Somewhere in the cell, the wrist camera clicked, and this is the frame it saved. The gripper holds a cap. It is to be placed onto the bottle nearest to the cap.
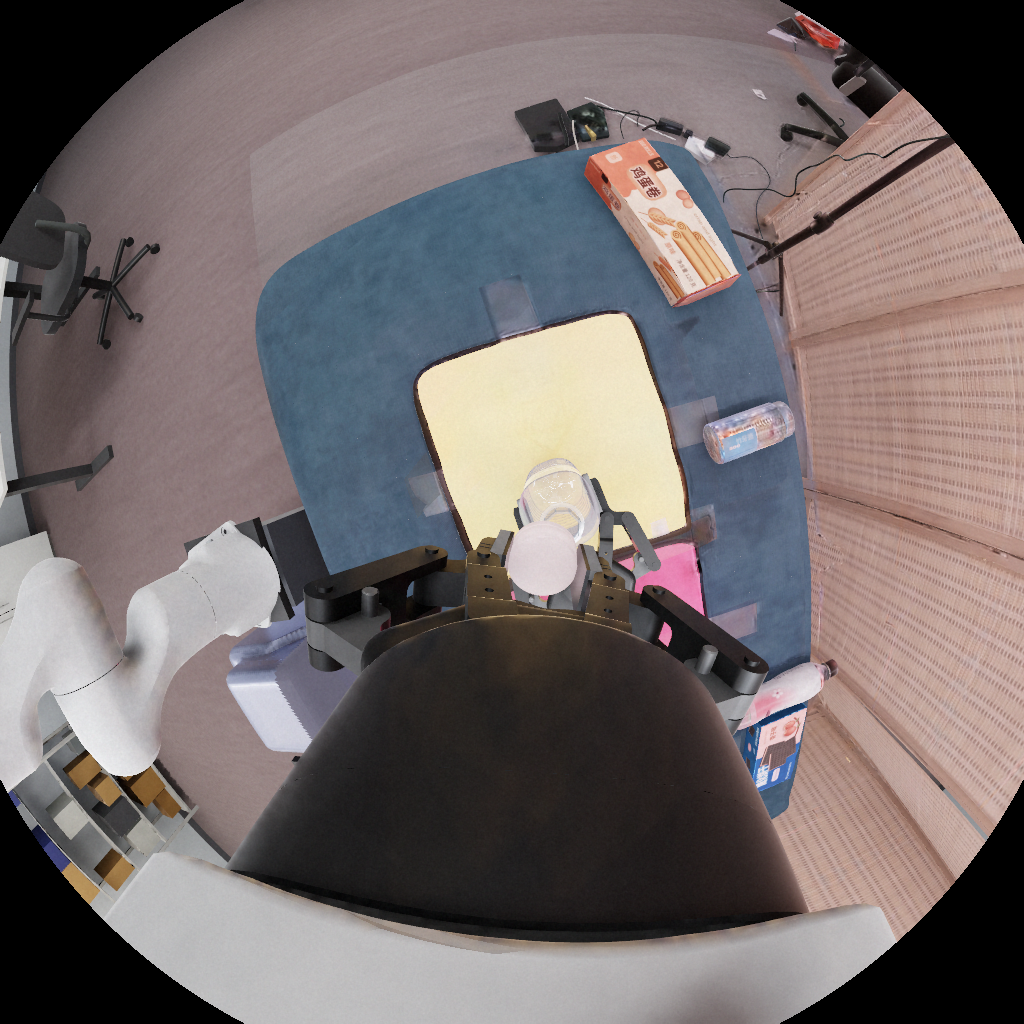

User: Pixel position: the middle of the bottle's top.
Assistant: (562, 530)
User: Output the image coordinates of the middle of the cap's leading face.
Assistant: (543, 550)
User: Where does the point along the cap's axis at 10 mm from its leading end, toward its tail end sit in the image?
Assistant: (542, 560)
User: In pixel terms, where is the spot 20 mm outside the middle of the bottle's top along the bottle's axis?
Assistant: (564, 538)
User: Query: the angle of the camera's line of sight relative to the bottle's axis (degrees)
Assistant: 15 degrees
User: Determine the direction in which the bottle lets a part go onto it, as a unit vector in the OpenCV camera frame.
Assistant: [0.08, -0.21, 0.97]
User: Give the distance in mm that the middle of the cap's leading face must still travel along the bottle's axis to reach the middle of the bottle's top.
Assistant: Unclear from this far: roughly 58 to 86 mm. A closer look would settle it.
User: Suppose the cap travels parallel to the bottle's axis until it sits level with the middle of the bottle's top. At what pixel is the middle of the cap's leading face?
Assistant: (543, 518)
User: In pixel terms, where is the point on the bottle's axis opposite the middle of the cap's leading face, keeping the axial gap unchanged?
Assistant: (569, 566)
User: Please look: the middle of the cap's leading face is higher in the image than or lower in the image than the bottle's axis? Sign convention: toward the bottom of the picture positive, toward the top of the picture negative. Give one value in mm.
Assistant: -8.1
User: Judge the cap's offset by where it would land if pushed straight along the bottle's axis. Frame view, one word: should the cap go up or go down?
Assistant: down
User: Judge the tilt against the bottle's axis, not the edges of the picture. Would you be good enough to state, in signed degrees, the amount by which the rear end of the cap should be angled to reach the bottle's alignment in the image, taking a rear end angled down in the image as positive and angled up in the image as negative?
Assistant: -10°
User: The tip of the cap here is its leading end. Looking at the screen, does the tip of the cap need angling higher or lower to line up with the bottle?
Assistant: Lower
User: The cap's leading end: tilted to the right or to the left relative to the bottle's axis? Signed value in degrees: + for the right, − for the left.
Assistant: 2
